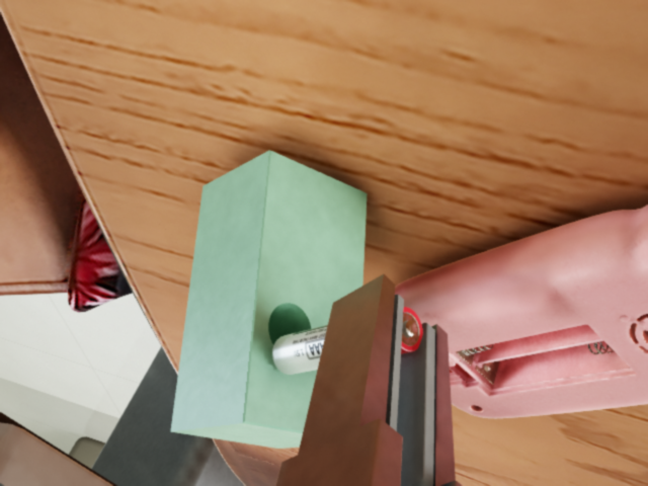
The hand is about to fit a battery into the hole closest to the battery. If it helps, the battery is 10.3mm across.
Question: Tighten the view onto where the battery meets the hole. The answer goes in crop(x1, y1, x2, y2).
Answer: crop(180, 210, 390, 420)
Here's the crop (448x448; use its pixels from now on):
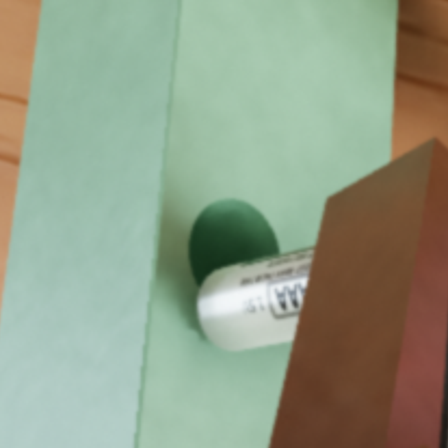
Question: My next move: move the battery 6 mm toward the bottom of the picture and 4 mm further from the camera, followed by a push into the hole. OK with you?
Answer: Not yet. That move goes the wrong way. Shift the battery 6 mm toward the top of the picture and 4 mm further from the camera. Then push it straight in.
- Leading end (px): (228, 309)
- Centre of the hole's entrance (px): (235, 256)
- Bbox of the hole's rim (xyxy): [188, 198, 280, 314]
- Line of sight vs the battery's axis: 40°
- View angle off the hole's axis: 40°
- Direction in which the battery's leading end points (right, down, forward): [-0.66, 0.24, 0.71]
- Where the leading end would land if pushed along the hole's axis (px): (221, 311)
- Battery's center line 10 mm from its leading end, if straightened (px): (280, 298)
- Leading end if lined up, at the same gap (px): (242, 254)
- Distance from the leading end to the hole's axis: 8 mm
